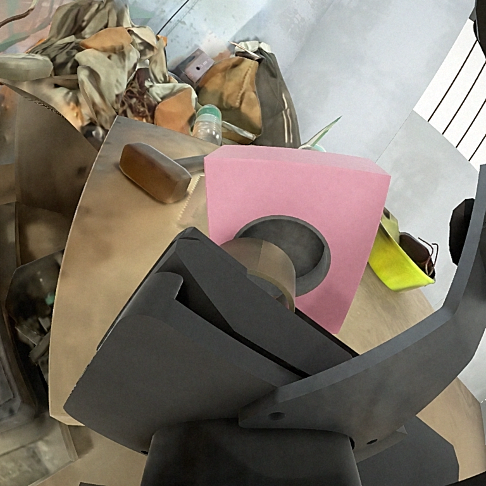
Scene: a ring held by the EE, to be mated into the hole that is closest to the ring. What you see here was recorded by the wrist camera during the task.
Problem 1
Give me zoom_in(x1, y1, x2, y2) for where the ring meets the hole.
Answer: zoom_in(130, 140, 410, 420)
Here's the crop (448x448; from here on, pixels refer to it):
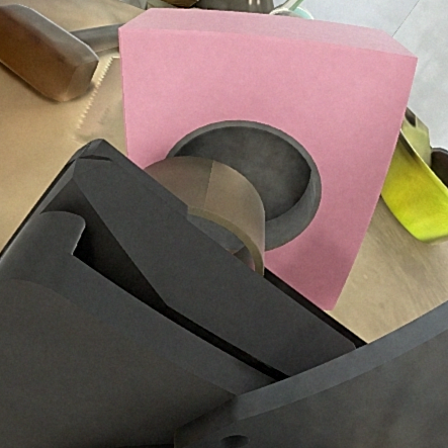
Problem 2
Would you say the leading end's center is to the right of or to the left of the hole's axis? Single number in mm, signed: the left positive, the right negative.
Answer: 16.0
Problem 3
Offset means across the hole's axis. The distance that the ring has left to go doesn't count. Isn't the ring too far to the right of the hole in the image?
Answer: No
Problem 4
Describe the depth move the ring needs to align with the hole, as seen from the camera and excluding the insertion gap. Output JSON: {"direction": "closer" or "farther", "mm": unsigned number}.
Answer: {"direction": "closer", "mm": 12.1}
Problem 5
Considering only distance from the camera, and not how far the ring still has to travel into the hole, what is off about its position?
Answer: It is too far from the camera
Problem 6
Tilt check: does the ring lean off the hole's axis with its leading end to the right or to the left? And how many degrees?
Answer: 0.7 degrees left
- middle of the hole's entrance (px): (239, 195)
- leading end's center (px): (193, 216)
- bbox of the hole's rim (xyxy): [164, 126, 315, 250]
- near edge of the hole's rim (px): (253, 127)
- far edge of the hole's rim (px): (226, 248)
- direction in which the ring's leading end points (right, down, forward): [0.17, -0.53, 0.83]
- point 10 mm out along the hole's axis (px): (237, 211)
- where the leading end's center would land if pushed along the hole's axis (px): (194, 212)
